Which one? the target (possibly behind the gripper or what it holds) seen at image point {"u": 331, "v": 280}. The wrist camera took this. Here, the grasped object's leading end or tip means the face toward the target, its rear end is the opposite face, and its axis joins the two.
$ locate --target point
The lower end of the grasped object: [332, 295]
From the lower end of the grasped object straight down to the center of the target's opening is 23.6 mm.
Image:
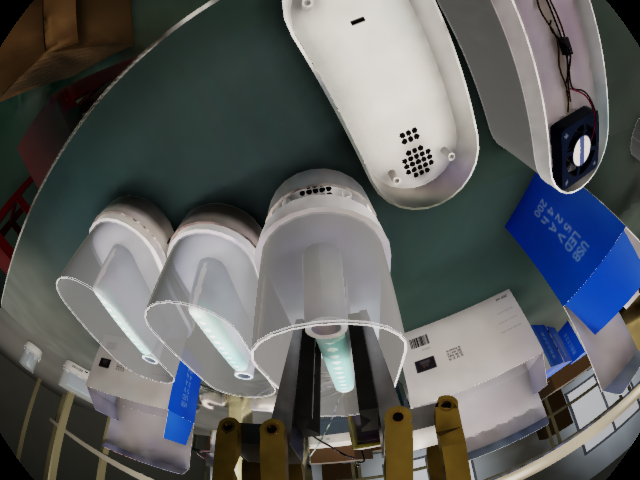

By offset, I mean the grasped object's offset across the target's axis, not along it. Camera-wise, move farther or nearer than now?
Farther
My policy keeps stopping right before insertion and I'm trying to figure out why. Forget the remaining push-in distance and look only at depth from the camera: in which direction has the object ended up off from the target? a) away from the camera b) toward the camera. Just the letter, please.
b
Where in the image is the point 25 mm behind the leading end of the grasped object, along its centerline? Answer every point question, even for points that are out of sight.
[334, 324]
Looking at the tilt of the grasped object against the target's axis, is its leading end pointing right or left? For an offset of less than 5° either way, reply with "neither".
neither
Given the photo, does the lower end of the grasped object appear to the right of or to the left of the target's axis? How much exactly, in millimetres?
0.6 mm left
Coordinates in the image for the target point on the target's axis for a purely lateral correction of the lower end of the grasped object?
[333, 303]
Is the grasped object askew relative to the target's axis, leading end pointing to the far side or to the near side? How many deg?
1° to the near side
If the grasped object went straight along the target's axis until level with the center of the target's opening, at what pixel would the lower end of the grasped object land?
[329, 273]
